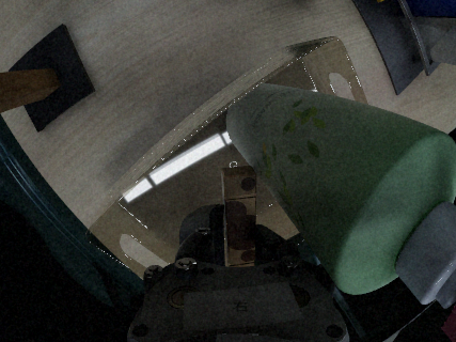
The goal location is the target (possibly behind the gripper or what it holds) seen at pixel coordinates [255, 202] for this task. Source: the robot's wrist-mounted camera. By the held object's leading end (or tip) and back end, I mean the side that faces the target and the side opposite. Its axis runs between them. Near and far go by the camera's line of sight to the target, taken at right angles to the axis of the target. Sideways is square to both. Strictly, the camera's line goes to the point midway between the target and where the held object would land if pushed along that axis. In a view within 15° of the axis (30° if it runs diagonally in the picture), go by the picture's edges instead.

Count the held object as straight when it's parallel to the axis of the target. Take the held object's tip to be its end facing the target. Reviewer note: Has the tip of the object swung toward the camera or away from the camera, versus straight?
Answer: The tip has swung 2° away from the camera.

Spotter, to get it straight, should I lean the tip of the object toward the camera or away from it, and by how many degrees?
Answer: Toward the camera, 2°

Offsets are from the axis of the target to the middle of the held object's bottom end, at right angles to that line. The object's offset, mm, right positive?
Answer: -20 mm

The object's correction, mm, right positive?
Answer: 20 mm

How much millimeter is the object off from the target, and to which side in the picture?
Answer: 20 mm to the left

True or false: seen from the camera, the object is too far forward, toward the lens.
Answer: False

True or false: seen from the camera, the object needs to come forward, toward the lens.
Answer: True

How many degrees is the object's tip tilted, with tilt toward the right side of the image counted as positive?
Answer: 3°

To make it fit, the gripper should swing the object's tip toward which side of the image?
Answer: Left

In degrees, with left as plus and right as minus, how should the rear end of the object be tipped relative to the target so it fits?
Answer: -3°
